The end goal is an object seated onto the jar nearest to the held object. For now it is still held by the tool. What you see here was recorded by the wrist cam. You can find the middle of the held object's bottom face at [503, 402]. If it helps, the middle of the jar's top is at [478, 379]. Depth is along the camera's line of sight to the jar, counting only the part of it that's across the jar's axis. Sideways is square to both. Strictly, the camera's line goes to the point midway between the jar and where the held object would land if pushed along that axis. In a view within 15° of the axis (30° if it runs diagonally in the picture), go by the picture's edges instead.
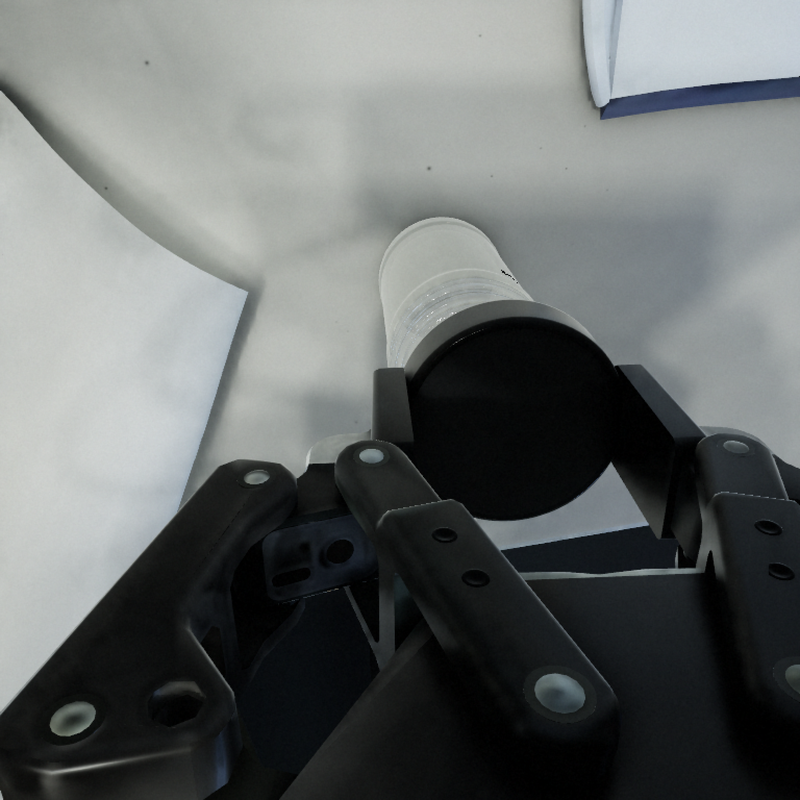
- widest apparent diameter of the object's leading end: 216 px
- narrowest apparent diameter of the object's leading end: 191 px
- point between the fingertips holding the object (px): [504, 401]
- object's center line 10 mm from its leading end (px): [510, 421]
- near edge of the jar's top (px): [450, 309]
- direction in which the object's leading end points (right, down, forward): [-0.05, -0.42, 0.91]
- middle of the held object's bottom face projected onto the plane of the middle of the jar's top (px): [483, 356]

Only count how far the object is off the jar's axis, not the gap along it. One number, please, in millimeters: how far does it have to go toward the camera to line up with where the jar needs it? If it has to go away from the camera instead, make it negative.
-6 mm

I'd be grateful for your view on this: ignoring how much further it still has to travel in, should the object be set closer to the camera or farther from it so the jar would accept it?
farther
